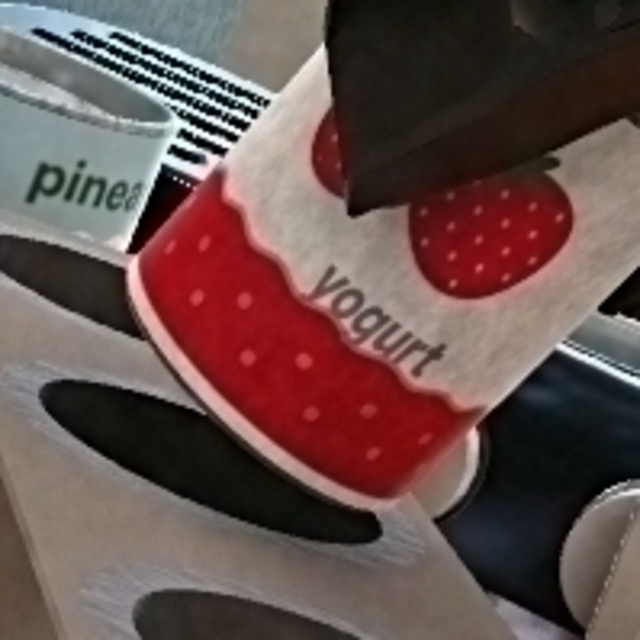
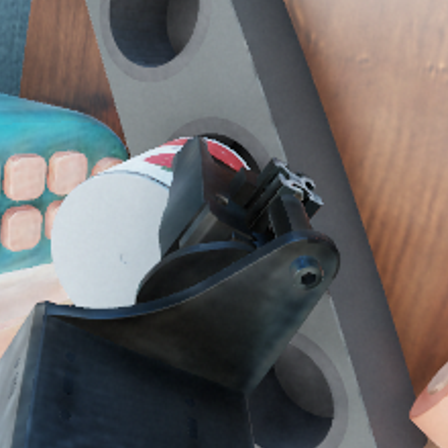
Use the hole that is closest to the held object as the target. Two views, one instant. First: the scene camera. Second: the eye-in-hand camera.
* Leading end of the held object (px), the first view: (259, 385)
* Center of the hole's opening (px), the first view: (210, 459)
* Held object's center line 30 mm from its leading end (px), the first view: (425, 210)
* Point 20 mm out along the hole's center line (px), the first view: (273, 313)
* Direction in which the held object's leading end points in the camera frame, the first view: [-0.59, 0.67, 0.44]
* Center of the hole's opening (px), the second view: (212, 198)
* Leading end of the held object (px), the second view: (197, 200)
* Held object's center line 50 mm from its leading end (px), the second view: (140, 246)
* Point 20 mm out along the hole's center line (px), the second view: (176, 205)
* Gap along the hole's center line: 11.0 mm
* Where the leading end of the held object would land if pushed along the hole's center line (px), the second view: (216, 196)
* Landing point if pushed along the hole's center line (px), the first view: (225, 465)
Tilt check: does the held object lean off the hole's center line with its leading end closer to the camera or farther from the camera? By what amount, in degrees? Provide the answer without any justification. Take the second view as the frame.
Farther, 18 deg
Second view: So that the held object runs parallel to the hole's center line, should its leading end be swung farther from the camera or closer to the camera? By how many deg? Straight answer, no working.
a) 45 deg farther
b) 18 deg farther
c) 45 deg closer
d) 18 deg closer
d
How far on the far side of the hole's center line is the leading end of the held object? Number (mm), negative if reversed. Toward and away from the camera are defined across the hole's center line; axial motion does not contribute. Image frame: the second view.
-2.0
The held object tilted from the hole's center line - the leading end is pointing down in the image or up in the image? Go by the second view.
Up
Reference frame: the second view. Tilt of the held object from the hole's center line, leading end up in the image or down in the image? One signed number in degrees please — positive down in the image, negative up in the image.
-10
